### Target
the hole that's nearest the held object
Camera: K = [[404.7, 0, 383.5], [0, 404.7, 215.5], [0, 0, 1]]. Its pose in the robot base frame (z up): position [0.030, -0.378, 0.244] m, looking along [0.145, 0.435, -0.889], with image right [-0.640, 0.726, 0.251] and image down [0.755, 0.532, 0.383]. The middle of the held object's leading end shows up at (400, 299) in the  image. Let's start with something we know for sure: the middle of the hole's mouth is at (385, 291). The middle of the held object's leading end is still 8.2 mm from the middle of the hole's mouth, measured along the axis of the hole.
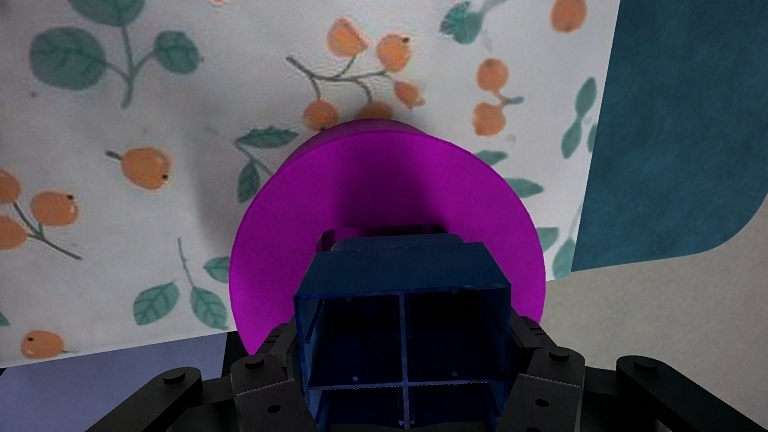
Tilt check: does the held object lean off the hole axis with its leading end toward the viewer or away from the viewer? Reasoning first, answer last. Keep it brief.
If it were straight, the held object would be seen about 21° from end-on
It's seen about 27° from end-on
Its back end leans 27 - 21 = 6° away from the viewer, so its leading end points toward the viewer
So: Toward
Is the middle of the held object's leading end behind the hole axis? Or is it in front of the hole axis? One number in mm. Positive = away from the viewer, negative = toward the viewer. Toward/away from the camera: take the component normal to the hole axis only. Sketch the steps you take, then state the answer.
Leading end at (400, 299), hole at (385, 291)
Gap along the axis ≈ 8.2 mm
Pushed straight in, it lands at (400, 292)
Its miss has a component of 0.8 px away from the viewer
Scale that way ≈ 2.12 px/mm
Offset = 0.8 / 2.12 = 0.4 mm
So: 0.4
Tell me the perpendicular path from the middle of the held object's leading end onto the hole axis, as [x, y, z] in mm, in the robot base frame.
[3.9, -4.9, -1.8]
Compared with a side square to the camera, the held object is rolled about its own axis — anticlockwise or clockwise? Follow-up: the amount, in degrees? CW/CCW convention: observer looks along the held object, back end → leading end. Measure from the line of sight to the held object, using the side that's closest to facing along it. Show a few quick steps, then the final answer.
Across its leading end, its midline runs from (334, 302) to (468, 296)
Square to the camera, that would run from (334, 302) to (468, 296)
So it's rolled about 0°
So: 0 deg
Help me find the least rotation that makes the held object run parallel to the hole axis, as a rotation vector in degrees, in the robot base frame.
[4, -4, -1]
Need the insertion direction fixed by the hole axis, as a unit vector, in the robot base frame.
[0.00, 0.35, -0.94]
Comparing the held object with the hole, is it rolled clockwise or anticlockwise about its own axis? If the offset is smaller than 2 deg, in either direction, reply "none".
none
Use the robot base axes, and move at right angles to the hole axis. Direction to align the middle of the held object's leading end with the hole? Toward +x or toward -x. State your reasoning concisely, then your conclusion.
Move to the right ≈ -6.5 mm, along [-0.65, 0.71, 0.27]
Move away from the viewer ≈ -0.4 mm, along [0.76, 0.60, 0.23]
x: -6.5 × -0.65 + -0.4 × 0.76 = 3.9 mm
So: +x
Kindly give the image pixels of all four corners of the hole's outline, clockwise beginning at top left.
(313, 230), (450, 222), (454, 350), (325, 356)
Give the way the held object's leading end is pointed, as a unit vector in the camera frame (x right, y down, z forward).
[0.02, -0.27, 0.96]
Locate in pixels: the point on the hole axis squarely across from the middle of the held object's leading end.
(385, 298)
